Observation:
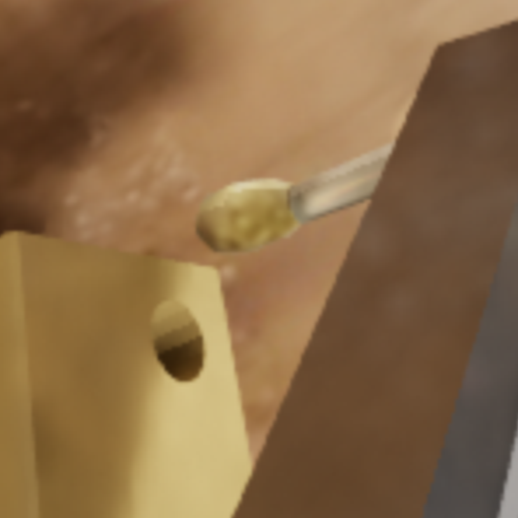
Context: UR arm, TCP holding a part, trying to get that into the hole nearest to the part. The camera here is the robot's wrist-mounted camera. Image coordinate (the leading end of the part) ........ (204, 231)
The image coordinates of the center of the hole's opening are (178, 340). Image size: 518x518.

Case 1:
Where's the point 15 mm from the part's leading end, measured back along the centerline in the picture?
(337, 177)
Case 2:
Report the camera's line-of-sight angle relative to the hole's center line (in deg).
52 deg
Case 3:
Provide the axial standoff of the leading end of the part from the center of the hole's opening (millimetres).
2 mm
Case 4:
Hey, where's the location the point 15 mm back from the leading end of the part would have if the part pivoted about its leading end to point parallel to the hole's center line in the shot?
(339, 166)
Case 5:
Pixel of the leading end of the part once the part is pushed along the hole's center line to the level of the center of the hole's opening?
(191, 237)
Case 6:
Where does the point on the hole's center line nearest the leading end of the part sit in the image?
(193, 334)
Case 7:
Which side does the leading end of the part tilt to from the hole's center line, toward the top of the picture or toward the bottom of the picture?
Up
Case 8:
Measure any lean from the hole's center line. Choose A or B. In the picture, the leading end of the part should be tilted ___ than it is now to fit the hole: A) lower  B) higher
A
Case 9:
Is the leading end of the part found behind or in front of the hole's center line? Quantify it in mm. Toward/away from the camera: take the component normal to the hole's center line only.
Behind, 7 mm
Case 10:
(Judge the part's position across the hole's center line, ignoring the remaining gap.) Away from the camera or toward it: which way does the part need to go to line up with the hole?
toward
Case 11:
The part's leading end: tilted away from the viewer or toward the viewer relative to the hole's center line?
Away
